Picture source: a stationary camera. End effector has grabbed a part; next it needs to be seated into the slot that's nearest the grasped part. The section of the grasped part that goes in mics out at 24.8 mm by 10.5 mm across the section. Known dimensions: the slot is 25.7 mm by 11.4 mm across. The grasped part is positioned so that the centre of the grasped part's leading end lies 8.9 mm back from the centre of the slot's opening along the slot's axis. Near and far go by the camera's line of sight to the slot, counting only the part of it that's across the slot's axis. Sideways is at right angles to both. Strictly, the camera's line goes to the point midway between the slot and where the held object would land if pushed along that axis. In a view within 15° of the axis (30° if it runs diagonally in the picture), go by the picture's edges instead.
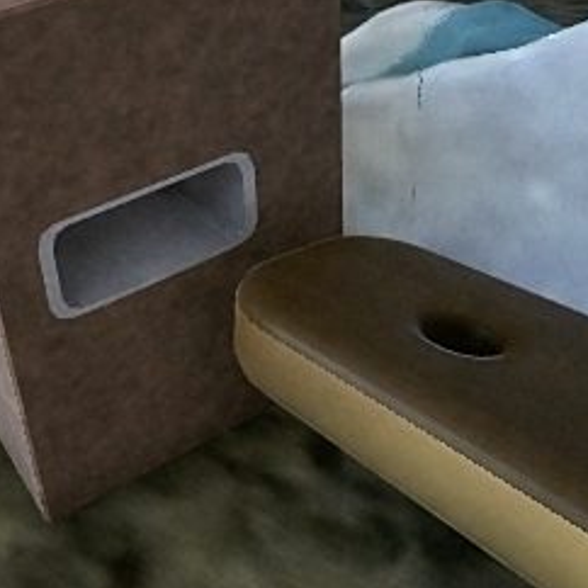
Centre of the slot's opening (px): [154, 234]
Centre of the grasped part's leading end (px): [284, 282]
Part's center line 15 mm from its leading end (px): [408, 352]
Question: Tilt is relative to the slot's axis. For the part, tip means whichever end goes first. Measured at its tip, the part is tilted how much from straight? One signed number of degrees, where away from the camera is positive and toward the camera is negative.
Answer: -4°
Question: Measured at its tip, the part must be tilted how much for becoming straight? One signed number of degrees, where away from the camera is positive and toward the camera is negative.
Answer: +4°
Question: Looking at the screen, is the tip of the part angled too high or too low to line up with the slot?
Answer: Too low
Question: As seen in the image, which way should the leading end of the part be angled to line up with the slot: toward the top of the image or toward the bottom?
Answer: top
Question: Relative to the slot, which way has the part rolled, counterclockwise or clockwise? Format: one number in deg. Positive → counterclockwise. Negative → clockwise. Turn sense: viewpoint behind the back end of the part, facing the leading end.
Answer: -9
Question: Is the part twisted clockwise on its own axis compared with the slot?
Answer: Yes
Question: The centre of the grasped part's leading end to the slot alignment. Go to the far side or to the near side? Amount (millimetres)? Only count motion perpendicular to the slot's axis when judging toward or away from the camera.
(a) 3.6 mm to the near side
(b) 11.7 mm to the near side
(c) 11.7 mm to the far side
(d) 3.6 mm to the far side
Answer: b
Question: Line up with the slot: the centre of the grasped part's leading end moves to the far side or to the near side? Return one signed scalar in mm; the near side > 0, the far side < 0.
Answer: 11.7
